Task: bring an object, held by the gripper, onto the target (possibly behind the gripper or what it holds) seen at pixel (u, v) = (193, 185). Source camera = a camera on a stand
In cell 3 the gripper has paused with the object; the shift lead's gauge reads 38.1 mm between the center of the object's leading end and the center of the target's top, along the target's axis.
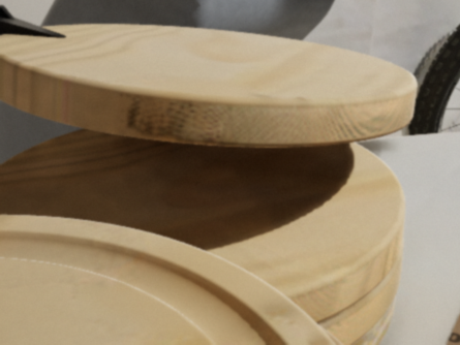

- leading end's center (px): (209, 91)
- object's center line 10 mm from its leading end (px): (211, 72)
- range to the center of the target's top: 37.9 cm
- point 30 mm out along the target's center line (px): (192, 127)
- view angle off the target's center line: 64°
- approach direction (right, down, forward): [-0.04, 0.94, 0.33]
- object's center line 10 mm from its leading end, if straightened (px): (209, 72)
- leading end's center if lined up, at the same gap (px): (191, 111)
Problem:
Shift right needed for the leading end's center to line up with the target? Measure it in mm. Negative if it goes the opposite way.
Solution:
-9
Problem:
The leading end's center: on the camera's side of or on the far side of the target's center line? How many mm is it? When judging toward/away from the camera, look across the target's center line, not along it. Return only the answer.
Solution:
28 mm to the far side
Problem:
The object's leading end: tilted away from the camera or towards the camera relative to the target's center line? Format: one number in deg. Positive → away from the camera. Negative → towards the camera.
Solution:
-7
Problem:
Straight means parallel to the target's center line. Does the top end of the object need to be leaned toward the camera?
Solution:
Yes
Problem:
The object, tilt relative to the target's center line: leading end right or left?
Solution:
left
